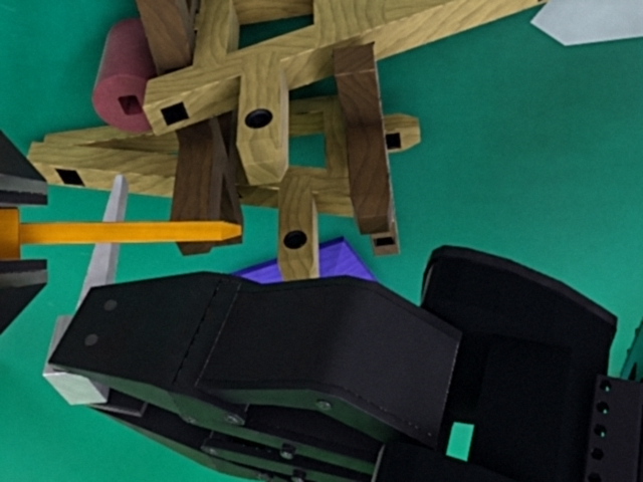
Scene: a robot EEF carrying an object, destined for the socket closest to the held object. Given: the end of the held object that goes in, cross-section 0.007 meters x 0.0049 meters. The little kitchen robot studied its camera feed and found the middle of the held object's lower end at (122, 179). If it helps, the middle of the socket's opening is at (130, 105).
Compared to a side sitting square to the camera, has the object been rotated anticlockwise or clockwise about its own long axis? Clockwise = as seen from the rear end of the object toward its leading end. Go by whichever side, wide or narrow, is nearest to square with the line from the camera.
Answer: Anticlockwise

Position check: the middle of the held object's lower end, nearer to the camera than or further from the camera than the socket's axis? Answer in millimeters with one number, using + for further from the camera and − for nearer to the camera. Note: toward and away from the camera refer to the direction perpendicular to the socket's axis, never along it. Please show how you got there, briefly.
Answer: Leading end at (122, 179), socket at (130, 105)
Gap along the axis ≈ 34.6 mm
Pushed straight in, it lands at (135, 116)
Its miss has a component of 10.2 px further from the camera
Scale that way ≈ 1.85 px/mm
Offset = 10.2 / 1.85 = 5.5 mm
So: 5.5

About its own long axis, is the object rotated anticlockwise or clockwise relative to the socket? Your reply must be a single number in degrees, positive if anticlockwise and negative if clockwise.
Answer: 0

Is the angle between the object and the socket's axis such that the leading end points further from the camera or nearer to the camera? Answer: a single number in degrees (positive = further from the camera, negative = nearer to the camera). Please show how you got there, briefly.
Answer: Leading end at (122, 179)
50 mm back along its center line: (97, 291)
If it were straight, that would be at (101, 290)
The difference has a component of 1.6 px further from the camera
At about 1.68 px/mm, that's 1.6 / 1.68 = 1.0 mm
Its rear end leans asin(1.0 / 50) = 1° that way, so its leading end points nearer to the camera
So: -1

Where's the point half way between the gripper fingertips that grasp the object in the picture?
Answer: (87, 347)

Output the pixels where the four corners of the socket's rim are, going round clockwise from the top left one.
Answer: (116, 97), (135, 94), (144, 113), (125, 115)

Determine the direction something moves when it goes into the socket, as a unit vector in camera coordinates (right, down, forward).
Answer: [-0.02, -0.78, 0.62]
